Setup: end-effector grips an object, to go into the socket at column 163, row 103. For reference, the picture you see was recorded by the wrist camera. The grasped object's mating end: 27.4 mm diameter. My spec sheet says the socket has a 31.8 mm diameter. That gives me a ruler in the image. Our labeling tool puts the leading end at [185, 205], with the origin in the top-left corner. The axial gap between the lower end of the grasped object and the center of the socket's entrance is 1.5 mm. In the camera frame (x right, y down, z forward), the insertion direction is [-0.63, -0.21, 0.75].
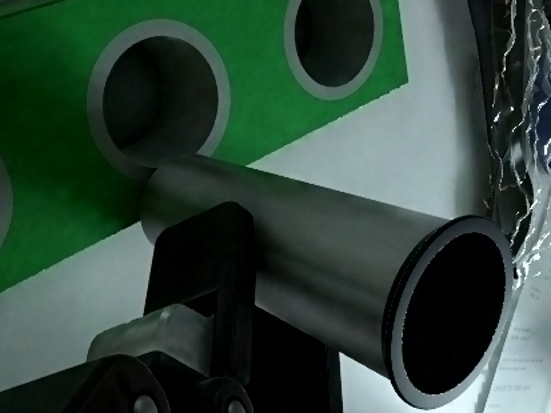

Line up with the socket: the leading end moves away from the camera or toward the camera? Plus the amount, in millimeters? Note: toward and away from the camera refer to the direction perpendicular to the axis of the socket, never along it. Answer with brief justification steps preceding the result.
Leading end at [185, 205], socket at [163, 103]
Gap along the axis ≈ 1.5 mm
Pushed straight in, it lands at [182, 203]
Its miss has a component of 47.2 px away from the camera
Scale that way ≈ 3.44 px/mm
Offset = 47.2 / 3.44 = 13.7 mm
=> toward, 13.7 mm
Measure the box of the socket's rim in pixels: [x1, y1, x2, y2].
[102, 35, 218, 167]
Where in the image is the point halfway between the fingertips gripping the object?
[251, 257]
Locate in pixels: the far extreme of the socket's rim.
[215, 122]
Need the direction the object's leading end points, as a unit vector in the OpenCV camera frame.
[-0.63, -0.20, 0.75]
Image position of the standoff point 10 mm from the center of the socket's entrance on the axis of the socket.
[186, 107]
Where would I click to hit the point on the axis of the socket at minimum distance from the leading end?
[167, 103]
